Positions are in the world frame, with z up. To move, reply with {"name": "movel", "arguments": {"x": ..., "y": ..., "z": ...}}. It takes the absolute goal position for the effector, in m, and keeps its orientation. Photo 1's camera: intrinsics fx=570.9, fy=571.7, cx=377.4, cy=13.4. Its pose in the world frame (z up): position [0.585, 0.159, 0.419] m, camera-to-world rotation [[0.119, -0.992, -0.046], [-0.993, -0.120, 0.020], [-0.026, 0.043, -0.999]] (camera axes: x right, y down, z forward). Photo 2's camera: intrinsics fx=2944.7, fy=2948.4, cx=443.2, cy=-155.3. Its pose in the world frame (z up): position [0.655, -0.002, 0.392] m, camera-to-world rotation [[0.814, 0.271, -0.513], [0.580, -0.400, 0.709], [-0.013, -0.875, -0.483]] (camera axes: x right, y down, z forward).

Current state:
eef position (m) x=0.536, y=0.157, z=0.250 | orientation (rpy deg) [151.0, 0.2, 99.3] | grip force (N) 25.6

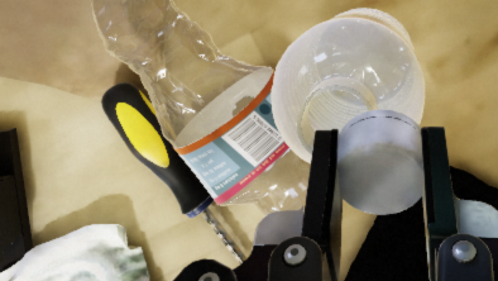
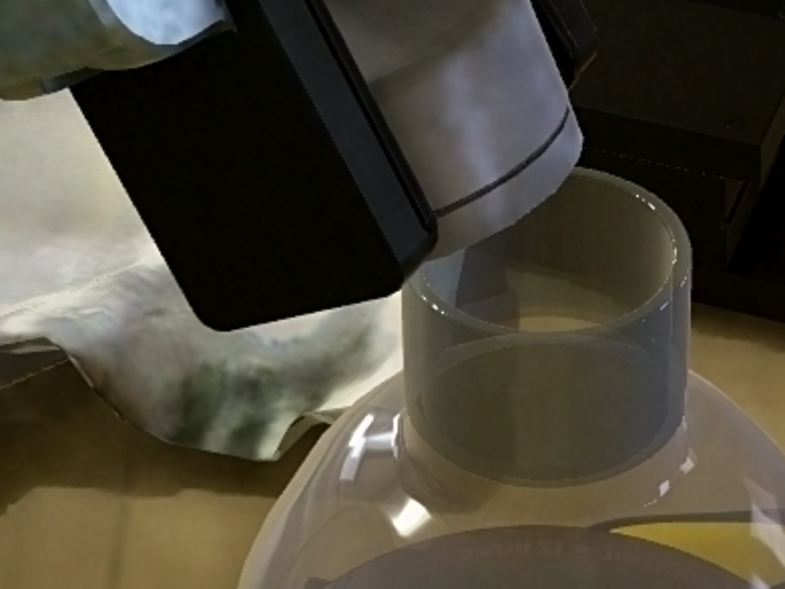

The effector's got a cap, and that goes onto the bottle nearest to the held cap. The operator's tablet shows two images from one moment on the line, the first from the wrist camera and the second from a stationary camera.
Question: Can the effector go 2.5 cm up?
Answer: {"name": "movel", "arguments": {"x": 0.536, "y": 0.157, "z": 0.275}}
